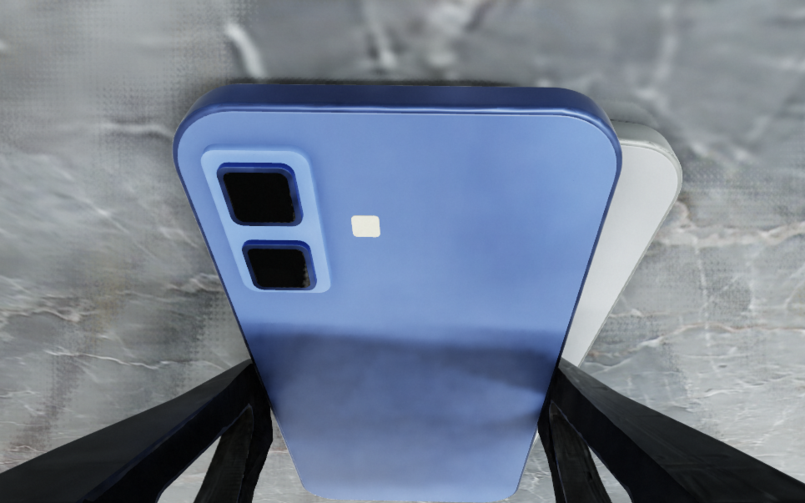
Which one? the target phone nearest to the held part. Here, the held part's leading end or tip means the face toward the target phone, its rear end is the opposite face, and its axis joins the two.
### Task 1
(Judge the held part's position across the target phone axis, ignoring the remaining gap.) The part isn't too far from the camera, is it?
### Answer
No, it isn't.
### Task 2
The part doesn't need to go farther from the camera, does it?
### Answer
Yes, it does.
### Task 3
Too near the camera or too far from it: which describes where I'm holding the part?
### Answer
Too near the camera.
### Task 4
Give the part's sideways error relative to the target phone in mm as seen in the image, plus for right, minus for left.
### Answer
-11.7 mm
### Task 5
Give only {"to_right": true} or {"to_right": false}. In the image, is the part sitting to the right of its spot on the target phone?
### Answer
{"to_right": false}
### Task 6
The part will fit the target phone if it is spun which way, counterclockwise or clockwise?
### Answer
clockwise
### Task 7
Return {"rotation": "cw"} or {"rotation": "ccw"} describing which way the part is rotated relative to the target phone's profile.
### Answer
{"rotation": "ccw"}
